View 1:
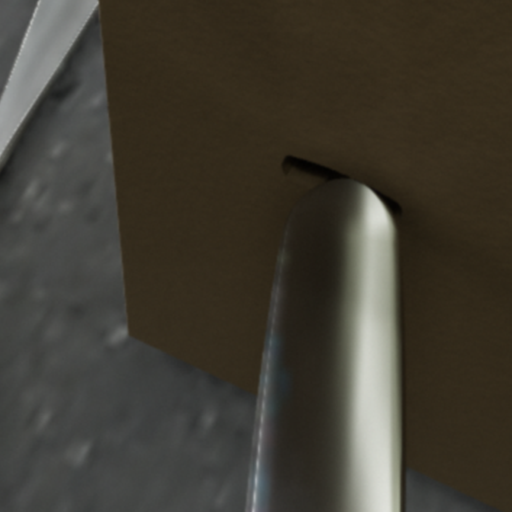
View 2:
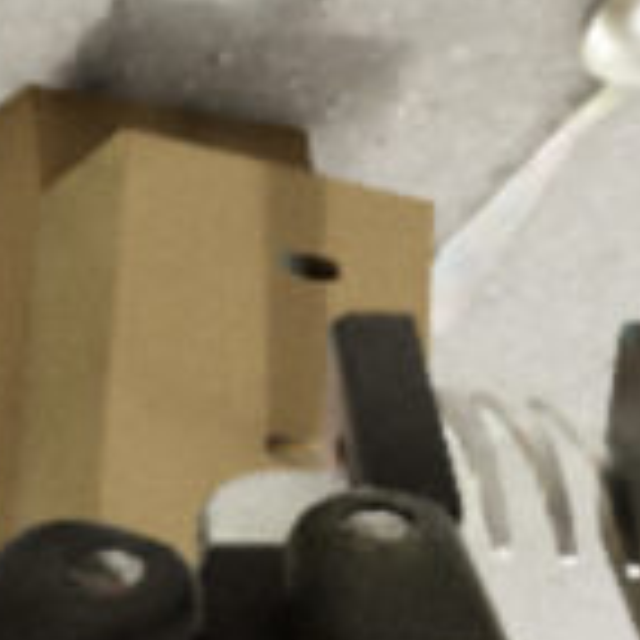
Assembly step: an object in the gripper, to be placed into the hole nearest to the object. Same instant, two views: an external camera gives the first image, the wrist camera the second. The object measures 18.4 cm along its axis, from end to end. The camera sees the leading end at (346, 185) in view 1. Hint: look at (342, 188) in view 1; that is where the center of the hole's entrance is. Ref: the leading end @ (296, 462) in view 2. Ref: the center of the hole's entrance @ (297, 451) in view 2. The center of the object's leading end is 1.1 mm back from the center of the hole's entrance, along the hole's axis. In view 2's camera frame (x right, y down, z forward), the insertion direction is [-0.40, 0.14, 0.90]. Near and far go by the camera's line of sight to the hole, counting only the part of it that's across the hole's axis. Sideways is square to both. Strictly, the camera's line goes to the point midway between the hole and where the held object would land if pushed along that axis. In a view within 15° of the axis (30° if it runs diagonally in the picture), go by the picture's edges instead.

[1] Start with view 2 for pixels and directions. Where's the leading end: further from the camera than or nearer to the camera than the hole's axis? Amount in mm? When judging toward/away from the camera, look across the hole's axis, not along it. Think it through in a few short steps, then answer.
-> View 2: leading end at (296, 462), hole at (297, 451)
View 1: leading end at (346, 185), hole at (342, 188)
Let g be the gap along the axis, d the offset away from view 2's camera, and s the offset downward in view 2
s ≈ 1.8 mm
In view 2 it looks -0.8 mm out along the axis: 0.52 g + 0.86 d = -0.8
In view 1 it looks -0.4 mm out along the axis: 0.84 g + 0.33 d - 0.44 s = -0.4
Solving: g = 1.1 mm, d = -1.6 mm
Final answer: 1.6 mm nearer

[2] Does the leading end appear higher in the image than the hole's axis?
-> No

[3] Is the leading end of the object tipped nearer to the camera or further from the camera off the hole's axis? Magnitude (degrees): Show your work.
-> Leading end at (296, 462)
50 mm back along its center line: (333, 450)
If it were straight, that would be at (455, 408)
The difference has a component of 112.7 px nearer to the camera
At about 5.48 px/mm, that's 112.7 / 5.48 = 20.6 mm
Its rear end leans asin(20.6 / 50) = 24° that way, so its leading end points further from the camera
Final answer: 24 deg further
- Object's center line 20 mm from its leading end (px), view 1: (336, 361)
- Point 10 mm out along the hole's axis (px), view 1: (294, 268)
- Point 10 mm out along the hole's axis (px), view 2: (326, 441)
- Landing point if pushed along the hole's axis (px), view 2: (293, 463)
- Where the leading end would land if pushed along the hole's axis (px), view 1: (350, 177)

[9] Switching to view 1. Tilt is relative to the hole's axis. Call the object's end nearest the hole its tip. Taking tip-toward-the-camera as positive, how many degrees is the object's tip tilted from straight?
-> -15 degrees

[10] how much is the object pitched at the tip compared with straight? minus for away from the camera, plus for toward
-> -15°

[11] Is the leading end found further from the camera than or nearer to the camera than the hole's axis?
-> Nearer

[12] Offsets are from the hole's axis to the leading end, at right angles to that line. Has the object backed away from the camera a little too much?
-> No
